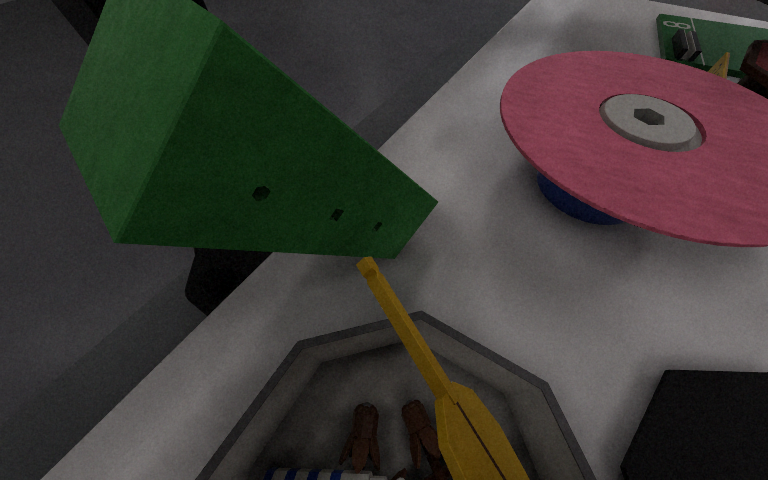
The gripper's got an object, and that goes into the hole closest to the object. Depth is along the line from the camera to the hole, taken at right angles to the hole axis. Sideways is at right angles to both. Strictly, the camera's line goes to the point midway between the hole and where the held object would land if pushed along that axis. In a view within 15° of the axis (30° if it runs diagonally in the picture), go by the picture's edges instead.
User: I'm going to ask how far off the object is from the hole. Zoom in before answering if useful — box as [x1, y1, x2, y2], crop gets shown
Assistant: [280, 170, 450, 340]
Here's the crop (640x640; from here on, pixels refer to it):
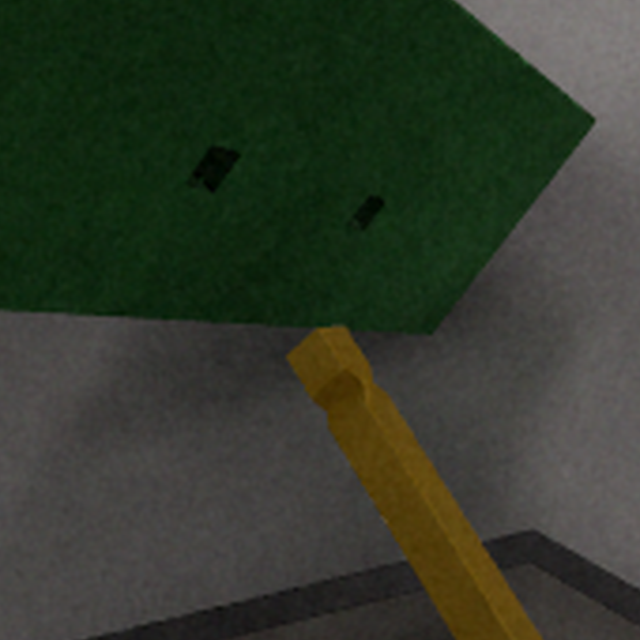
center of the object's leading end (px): (315, 340)
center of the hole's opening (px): (213, 169)
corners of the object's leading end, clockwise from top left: (283, 356), (318, 325), (345, 324), (312, 354)
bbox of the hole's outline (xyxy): [183, 143, 241, 193]
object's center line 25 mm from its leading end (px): (453, 565)
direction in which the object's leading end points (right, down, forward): [-0.52, -0.79, 0.32]
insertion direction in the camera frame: [-0.68, -0.62, 0.39]
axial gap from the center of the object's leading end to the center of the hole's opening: 25 mm
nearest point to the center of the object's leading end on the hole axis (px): (365, 312)
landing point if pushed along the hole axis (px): (161, 188)
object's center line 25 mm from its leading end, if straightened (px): (500, 522)

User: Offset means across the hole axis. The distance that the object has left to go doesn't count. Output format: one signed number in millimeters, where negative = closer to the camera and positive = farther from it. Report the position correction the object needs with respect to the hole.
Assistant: 4

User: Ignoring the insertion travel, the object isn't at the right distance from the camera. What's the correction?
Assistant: Move it farther from the camera.

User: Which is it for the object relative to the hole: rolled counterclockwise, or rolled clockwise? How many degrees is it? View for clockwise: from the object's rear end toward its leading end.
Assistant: Can't tell exactly from this view: somewhere between 4.0° clockwise and 31.0° counterclockwise. A closer look or another angle would help.

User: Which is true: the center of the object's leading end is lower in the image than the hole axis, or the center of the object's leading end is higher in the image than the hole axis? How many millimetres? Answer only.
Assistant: lower, 5 mm

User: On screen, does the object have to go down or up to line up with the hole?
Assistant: Up

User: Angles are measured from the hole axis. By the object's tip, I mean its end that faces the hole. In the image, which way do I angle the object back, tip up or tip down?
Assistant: Tip down
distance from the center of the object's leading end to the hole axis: 7 mm
